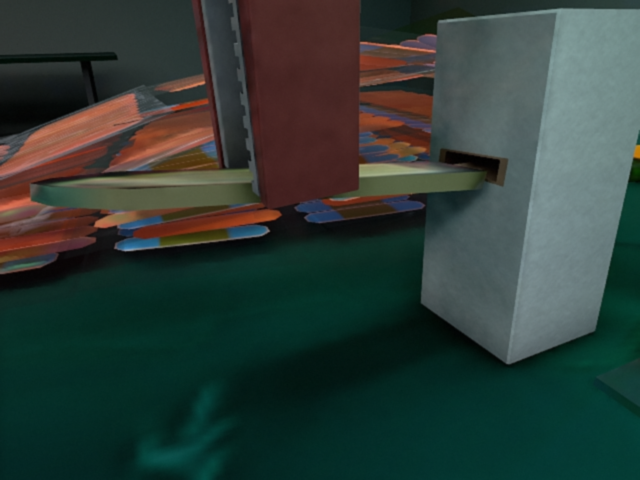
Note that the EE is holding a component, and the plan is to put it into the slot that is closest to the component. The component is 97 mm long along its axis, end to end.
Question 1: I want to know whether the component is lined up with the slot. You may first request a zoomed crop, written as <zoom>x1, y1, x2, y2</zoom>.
<zoom>290, 50, 530, 290</zoom>
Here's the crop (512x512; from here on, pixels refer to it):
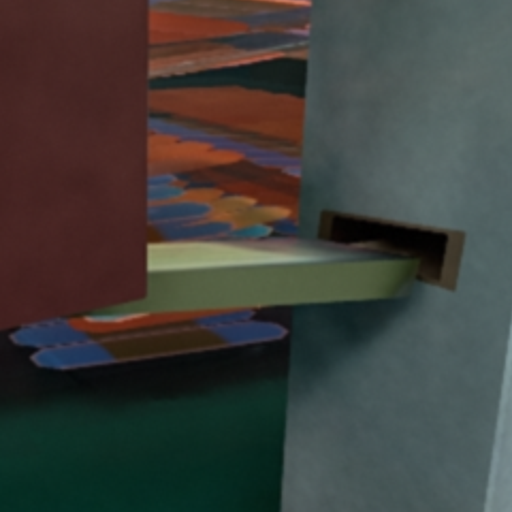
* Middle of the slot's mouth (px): (383, 241)
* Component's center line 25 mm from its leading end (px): (190, 269)
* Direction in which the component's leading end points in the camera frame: [0.90, -0.09, 0.43]
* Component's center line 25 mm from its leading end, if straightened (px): (188, 290)
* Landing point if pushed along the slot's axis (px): (372, 260)

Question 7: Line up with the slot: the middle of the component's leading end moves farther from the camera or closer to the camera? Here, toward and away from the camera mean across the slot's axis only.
Closer

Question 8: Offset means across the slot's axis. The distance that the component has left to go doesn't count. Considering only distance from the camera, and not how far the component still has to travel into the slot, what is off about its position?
It is too far from the camera

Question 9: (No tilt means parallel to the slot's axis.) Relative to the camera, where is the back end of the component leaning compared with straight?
Toward the camera
